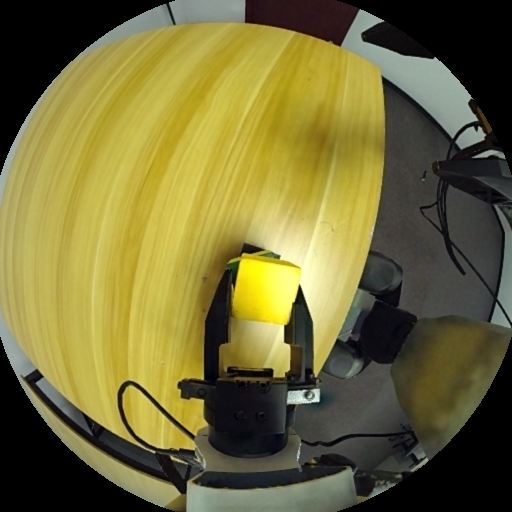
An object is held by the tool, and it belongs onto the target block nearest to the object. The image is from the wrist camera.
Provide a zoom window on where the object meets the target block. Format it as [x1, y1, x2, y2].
[210, 220, 340, 350]
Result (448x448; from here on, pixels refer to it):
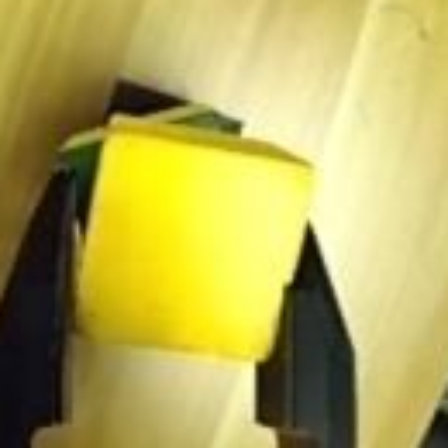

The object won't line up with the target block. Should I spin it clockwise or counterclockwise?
Spin it 25.9° counterclockwise.

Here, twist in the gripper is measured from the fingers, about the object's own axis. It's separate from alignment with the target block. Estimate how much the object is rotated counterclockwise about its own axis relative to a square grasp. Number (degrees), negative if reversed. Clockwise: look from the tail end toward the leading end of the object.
-6.8

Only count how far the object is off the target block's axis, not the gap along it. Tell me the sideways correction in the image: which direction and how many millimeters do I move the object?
Left, 4.2 mm

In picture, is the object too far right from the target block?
Yes

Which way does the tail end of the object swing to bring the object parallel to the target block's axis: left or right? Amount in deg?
0.2 degrees right
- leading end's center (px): (177, 207)
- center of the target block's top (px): (159, 210)
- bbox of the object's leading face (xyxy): [84, 111, 271, 296]
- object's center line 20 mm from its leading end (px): (184, 227)
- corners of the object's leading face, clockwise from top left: (113, 111), (271, 141), (236, 296), (84, 271)
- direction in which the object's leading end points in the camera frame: [-0.04, -0.07, 1.00]
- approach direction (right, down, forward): [-0.04, -0.06, 1.00]

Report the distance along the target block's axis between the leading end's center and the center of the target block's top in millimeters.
Can't tell exactly when looking along the axis: roughly 0 to 4 mm. A look from the side would settle it.
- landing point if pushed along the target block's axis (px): (177, 207)
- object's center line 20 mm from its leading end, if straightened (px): (184, 226)
